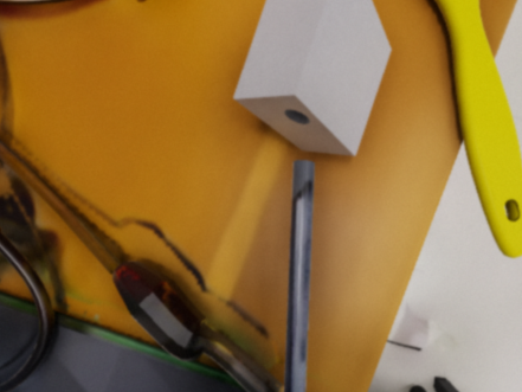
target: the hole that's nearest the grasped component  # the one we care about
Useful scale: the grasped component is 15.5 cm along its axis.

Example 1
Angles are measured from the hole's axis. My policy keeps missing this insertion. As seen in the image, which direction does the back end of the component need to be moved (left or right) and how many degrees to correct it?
Left, 16 degrees
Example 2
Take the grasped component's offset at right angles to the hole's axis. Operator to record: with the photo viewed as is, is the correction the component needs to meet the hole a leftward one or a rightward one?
Leftward
